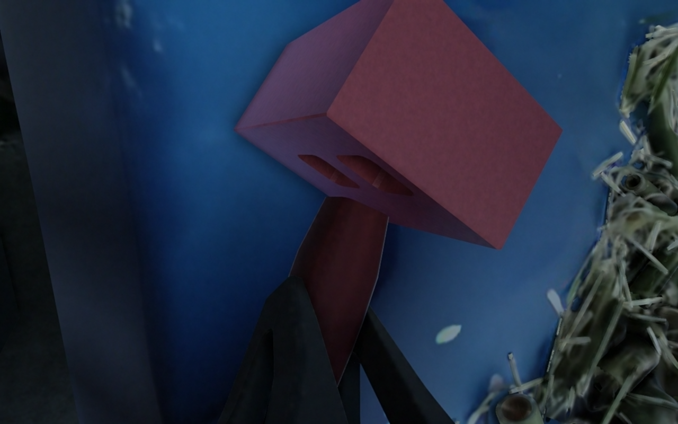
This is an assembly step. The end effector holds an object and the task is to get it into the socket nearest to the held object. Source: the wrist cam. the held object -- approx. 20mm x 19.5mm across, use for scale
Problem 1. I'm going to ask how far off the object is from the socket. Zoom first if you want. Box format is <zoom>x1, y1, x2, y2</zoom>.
<zoom>230, 140, 450, 360</zoom>
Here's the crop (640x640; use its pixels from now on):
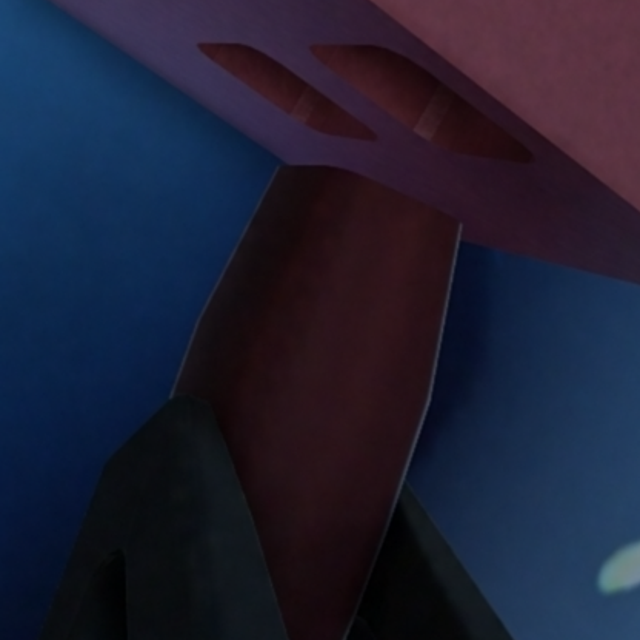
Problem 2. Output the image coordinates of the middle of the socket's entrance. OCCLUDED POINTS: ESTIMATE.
[419, 103]
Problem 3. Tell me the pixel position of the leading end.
[368, 194]
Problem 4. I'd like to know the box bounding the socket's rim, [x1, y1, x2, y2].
[295, 43, 552, 167]
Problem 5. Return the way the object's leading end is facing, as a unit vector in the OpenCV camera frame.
[0.33, -0.93, 0.14]
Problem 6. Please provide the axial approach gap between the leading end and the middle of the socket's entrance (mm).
11.3
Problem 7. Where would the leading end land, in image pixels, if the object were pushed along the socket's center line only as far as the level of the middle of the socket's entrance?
[423, 99]
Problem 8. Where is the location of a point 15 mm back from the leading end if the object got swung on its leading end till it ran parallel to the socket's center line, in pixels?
[293, 325]
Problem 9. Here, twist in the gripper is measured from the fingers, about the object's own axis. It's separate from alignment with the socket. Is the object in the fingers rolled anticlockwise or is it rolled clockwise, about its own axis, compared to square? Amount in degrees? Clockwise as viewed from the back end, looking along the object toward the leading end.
1° anticlockwise
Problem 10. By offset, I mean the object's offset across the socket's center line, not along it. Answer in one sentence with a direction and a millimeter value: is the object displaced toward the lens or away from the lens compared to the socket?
It is displaced 2.4 mm toward the lens.
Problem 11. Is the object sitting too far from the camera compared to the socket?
No
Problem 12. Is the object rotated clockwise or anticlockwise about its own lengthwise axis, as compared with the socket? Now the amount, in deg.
0°
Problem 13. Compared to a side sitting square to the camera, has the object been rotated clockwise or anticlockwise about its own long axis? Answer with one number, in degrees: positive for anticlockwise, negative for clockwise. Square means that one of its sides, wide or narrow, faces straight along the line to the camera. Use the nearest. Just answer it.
-29
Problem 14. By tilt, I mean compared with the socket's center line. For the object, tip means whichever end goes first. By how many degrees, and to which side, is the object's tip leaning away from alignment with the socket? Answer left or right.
11 degrees, left
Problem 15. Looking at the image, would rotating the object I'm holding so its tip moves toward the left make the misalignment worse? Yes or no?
Yes
